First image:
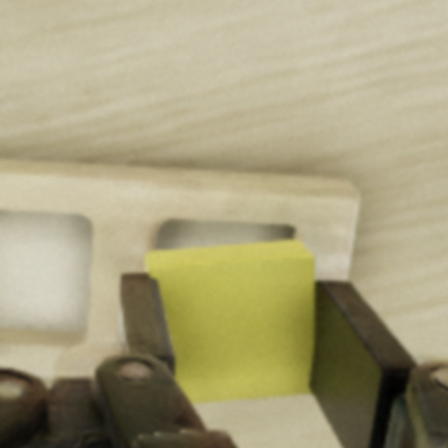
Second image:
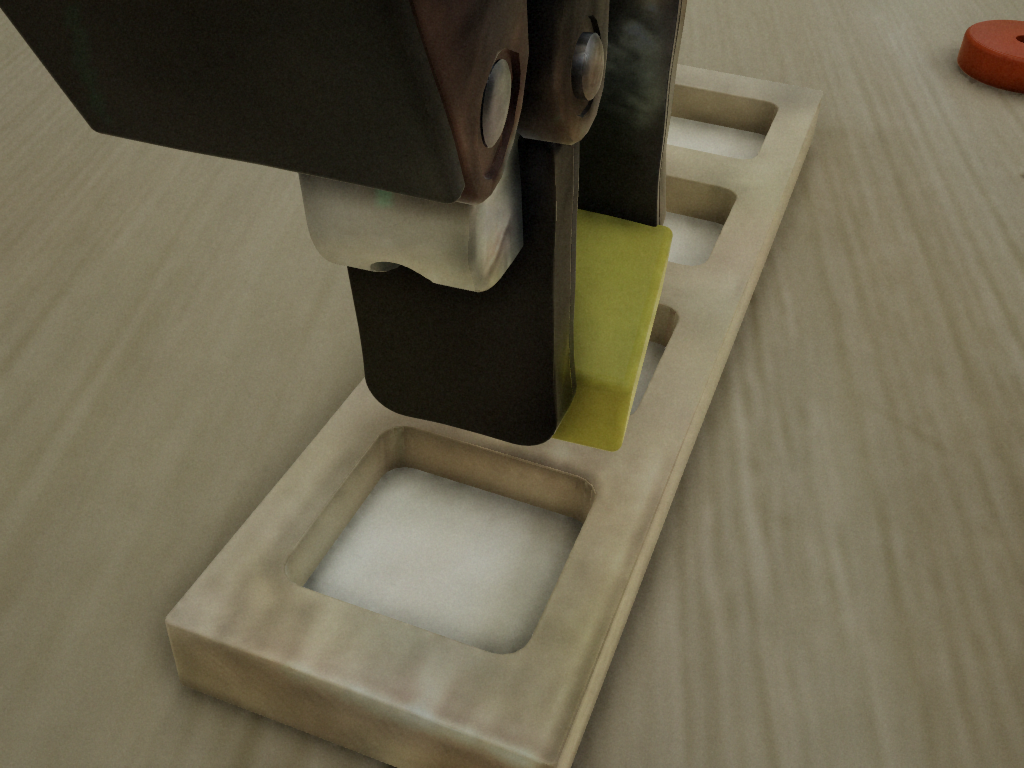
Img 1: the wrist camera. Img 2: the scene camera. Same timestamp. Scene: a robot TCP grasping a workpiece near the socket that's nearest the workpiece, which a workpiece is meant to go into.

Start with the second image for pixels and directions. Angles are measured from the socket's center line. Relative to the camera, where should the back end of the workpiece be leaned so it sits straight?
Away from the camera
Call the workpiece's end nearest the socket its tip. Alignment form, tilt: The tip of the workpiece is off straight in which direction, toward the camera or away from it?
The tip is off straight by 5° away from the camera.
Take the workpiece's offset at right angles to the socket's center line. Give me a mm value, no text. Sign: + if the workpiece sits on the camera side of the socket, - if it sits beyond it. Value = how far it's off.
-1.2
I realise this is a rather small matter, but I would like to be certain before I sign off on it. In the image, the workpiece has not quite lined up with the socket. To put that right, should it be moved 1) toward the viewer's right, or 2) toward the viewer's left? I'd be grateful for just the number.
2
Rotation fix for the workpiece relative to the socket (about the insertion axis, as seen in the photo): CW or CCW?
CW
